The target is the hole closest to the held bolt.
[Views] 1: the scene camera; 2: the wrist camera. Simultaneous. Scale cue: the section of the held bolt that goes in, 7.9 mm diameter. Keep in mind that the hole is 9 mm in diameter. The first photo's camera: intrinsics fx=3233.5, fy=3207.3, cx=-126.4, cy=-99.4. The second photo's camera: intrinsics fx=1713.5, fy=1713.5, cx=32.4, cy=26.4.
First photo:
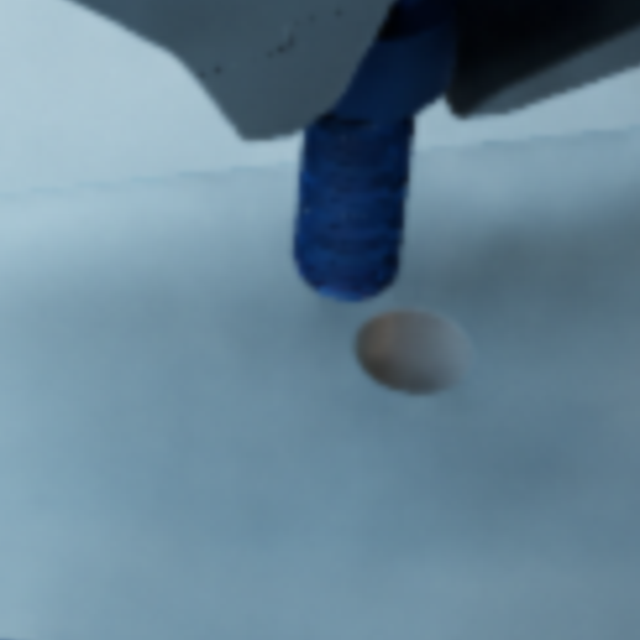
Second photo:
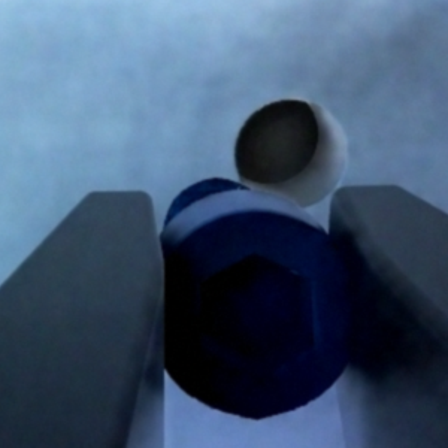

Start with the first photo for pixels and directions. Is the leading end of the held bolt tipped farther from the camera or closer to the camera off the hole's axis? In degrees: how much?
farther, 0.7 degrees
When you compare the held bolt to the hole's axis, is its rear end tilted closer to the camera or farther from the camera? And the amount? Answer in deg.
closer, 0.7 degrees
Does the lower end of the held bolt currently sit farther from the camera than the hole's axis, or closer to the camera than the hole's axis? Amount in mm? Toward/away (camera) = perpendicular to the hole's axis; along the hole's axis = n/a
closer, 6.0 mm
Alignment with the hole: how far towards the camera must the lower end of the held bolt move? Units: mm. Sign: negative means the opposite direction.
-6.0
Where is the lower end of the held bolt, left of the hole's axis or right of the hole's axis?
left
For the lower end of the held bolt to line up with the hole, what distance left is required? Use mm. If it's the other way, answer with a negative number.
-5.9
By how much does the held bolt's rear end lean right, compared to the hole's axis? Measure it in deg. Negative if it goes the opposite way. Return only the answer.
-0.8
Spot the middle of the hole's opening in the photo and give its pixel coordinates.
[414, 349]
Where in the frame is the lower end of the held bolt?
[345, 262]
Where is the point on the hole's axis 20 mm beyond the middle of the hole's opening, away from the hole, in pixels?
[439, 165]
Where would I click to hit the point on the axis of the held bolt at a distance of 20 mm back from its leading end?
[364, 65]
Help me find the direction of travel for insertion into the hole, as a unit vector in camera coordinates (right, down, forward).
[0.01, 0.78, 0.63]
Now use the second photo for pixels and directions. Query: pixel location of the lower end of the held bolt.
[216, 230]
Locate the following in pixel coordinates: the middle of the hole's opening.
[290, 154]
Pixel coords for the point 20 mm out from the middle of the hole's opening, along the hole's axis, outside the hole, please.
[331, 190]
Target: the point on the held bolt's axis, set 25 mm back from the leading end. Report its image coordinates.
[250, 304]
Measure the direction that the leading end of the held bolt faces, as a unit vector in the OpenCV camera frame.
[0.02, -0.06, 1.00]
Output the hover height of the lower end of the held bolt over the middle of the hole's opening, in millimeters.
14.4 mm
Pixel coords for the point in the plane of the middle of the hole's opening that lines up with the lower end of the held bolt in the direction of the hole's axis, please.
[198, 200]
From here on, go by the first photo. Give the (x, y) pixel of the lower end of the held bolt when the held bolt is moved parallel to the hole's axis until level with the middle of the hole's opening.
[330, 394]
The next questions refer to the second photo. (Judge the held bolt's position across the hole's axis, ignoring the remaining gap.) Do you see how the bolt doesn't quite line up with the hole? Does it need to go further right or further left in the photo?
It needs to go further right.
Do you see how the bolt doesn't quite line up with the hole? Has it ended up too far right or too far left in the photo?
It's ended up too far left.
